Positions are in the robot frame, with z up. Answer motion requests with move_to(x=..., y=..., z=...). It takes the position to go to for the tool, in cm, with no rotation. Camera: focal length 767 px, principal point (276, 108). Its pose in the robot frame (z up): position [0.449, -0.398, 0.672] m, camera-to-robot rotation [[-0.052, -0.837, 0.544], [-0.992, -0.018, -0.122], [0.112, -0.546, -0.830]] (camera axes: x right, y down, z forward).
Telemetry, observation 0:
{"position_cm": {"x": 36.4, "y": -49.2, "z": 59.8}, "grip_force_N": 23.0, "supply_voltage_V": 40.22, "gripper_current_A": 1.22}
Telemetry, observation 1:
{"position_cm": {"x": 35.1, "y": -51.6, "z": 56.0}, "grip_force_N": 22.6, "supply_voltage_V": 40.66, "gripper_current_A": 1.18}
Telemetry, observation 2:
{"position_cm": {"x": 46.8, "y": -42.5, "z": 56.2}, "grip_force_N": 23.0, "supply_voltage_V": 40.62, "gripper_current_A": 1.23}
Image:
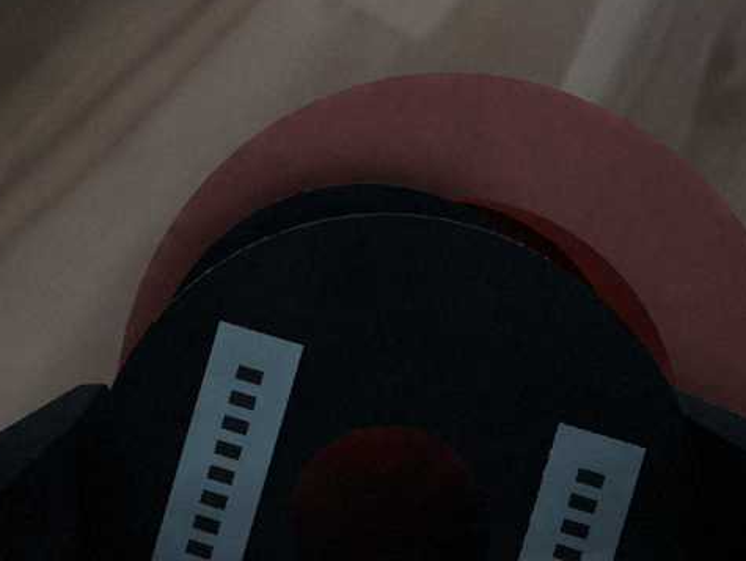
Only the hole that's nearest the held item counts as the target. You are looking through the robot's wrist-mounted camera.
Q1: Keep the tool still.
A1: move_to(x=46.8, y=-42.5, z=56.2)
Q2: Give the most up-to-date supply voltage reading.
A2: 40.62 V
